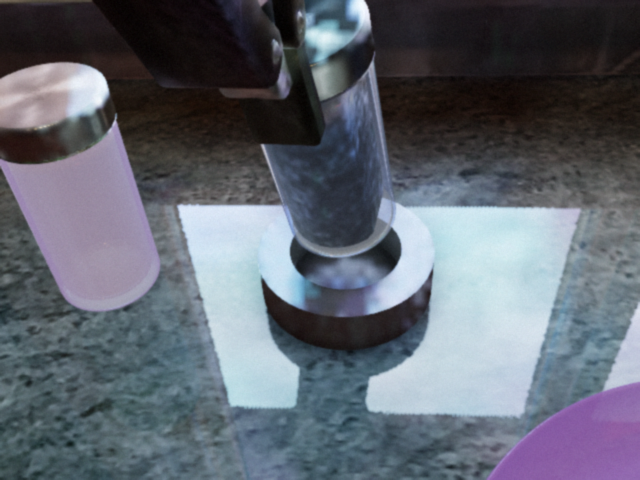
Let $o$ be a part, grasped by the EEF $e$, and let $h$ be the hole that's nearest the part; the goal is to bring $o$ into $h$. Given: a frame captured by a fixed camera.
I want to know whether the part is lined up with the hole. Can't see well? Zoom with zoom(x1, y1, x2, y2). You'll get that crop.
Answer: zoom(160, 30, 460, 330)
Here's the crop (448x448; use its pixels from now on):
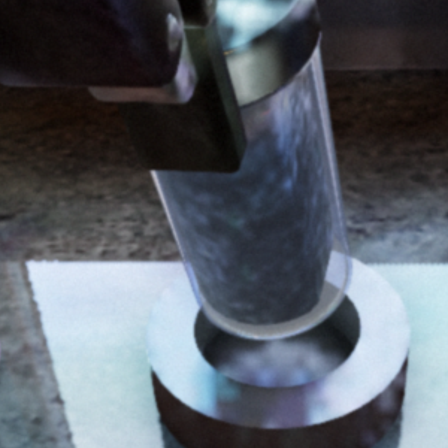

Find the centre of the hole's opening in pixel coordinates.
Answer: [276, 325]

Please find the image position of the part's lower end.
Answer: [273, 280]

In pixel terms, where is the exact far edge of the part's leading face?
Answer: [270, 224]

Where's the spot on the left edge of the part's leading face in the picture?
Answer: [198, 290]

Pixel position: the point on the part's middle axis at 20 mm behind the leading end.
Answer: [261, 231]

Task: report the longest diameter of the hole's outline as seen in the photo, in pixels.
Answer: 167

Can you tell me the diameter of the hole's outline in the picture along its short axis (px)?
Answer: 116

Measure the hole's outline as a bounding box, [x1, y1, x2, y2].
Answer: [194, 270, 360, 387]

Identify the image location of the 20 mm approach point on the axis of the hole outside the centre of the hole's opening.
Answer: [274, 269]

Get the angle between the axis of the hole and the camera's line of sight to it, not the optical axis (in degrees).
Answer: 45.9

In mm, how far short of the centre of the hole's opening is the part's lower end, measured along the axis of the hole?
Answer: 8 mm

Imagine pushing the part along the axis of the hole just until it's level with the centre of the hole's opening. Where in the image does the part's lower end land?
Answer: [274, 302]

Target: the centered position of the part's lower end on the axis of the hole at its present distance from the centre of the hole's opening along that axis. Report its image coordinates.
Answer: [276, 304]

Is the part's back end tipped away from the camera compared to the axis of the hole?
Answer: no

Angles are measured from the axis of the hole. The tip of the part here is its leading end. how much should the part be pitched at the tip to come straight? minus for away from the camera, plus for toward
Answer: +8.6°

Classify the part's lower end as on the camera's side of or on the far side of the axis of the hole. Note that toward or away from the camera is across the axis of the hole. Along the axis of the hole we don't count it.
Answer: far side

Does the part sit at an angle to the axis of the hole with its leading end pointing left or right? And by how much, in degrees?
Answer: 7.7 degrees right

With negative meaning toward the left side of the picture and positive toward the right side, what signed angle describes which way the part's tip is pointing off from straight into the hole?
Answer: +7.7°

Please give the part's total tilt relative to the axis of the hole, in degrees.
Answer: 11.5
